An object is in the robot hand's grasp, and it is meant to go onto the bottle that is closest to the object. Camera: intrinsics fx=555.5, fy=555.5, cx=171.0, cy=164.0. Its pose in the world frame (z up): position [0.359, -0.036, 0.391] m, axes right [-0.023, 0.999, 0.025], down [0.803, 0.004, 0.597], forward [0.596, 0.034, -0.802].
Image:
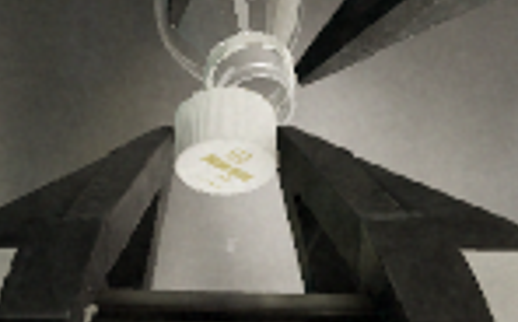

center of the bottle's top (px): [257, 107]
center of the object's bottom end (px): [224, 119]
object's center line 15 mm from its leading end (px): [225, 159]
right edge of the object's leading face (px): [275, 113]
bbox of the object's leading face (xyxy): [175, 85, 275, 148]
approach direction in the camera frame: [-0.03, -0.60, 0.80]
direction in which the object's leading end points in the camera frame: [0.05, -0.83, 0.56]
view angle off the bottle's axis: 32°
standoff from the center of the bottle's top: 10.3 mm
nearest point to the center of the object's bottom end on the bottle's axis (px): [262, 124]
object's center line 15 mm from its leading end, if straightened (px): [230, 147]
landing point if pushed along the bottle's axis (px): [221, 102]

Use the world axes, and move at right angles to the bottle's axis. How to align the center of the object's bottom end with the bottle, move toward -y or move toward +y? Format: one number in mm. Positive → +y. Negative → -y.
11.7

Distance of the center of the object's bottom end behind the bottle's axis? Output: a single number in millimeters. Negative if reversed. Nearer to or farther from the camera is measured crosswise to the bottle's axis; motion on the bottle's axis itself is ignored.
-5.1

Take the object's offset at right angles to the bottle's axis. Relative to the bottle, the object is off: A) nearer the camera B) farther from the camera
A

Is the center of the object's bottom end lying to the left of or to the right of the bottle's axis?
left

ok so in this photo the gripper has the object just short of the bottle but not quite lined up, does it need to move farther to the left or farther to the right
farther to the right

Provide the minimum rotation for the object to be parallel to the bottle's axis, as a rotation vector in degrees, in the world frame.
[-4, -19, 0]

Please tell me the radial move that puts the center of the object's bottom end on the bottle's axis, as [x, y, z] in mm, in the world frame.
[1.7, 11.7, 0.0]

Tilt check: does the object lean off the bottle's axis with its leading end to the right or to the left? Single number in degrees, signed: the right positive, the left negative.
9

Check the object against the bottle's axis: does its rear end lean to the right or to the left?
left

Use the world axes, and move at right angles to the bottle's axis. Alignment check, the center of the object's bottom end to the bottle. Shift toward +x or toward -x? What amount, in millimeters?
+x, 1.7 mm

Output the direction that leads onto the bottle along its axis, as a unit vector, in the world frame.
[0.00, 0.00, -1.00]

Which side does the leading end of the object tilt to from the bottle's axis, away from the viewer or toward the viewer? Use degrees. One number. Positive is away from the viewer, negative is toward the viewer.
-18
